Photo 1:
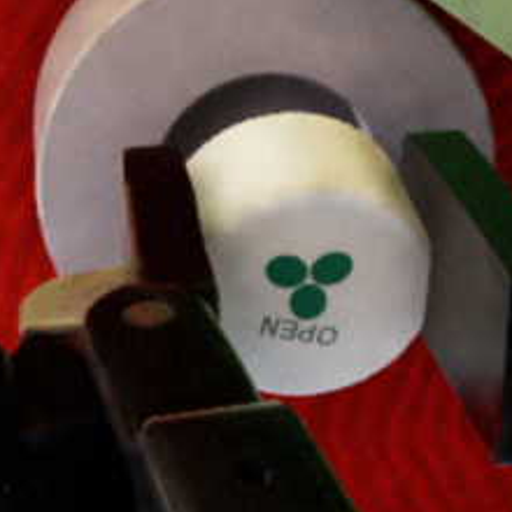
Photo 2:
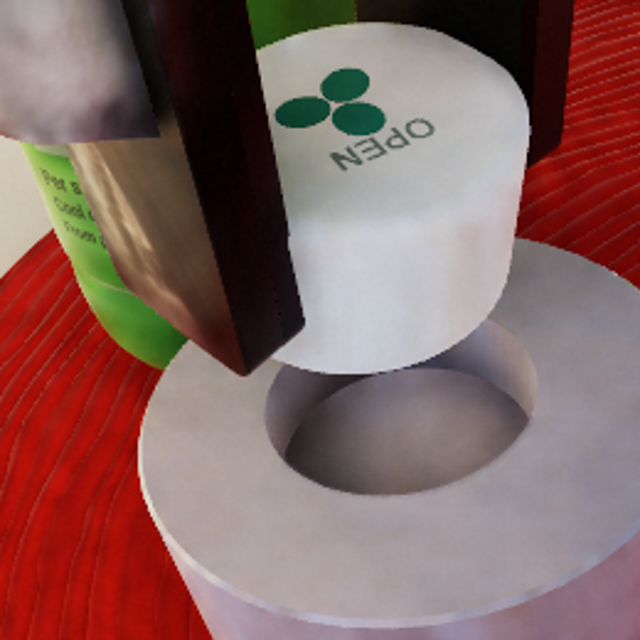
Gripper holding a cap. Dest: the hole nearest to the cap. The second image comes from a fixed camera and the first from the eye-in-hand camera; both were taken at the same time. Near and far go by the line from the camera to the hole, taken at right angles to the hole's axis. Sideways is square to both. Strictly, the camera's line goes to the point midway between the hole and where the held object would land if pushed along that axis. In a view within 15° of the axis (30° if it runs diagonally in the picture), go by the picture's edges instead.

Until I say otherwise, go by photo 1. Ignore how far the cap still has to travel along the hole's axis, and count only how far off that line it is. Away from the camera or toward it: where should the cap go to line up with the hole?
Away from it
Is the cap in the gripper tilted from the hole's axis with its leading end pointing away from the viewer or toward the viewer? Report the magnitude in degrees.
toward, 10 deg
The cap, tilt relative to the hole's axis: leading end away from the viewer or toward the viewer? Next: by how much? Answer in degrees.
toward, 10 deg
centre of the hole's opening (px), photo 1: (266, 182)
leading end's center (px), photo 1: (281, 215)
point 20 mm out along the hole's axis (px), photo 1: (293, 237)
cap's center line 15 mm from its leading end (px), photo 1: (304, 284)
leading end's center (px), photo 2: (356, 267)
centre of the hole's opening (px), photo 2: (395, 392)
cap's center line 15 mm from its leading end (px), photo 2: (353, 138)
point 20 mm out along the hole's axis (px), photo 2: (372, 245)
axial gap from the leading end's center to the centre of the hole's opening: 17 mm
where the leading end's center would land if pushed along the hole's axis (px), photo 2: (378, 390)
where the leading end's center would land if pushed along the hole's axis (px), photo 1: (259, 169)
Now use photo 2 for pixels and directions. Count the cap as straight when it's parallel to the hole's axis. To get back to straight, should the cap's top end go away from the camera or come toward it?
Away
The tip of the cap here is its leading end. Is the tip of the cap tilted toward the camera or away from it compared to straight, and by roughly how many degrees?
Away from the camera, 9°
